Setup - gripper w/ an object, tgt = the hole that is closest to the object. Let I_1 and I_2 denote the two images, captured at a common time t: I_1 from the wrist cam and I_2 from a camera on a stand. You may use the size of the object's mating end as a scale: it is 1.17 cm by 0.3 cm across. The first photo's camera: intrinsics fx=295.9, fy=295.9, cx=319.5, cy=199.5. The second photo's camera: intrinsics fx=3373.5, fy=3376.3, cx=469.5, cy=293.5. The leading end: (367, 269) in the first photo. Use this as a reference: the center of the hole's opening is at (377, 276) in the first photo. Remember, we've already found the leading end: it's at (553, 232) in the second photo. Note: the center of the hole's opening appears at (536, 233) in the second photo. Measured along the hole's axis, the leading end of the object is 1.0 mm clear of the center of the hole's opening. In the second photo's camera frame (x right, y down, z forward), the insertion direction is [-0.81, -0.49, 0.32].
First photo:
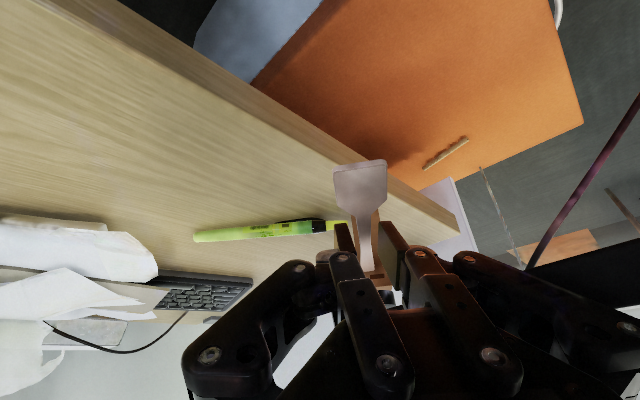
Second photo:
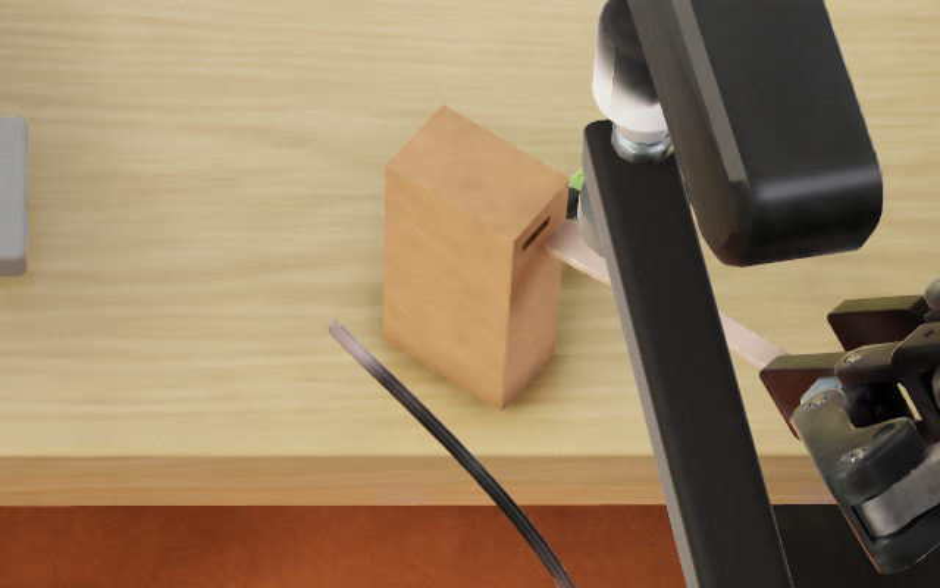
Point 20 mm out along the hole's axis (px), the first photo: (377, 269)
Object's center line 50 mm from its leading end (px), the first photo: (365, 249)
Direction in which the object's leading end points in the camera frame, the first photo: [0.16, 0.48, 0.86]
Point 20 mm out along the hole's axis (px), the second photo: (600, 271)
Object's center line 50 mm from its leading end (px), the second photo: (713, 325)
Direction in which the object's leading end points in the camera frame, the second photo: [-0.81, -0.49, 0.32]
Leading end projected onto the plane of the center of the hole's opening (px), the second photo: (550, 230)
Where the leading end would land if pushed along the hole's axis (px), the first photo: (367, 270)
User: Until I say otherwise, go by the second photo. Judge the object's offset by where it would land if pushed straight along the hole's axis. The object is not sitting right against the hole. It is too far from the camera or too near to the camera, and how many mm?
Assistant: Too far from the camera, by 8.7 mm.
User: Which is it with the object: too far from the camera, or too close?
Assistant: Too far from the camera, 8.7 mm.
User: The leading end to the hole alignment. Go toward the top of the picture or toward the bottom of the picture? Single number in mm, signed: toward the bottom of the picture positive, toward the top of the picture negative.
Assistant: +2.6
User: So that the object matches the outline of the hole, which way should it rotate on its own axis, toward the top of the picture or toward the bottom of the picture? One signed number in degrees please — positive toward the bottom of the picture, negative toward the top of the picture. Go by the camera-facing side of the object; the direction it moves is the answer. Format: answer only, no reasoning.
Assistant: -0.3
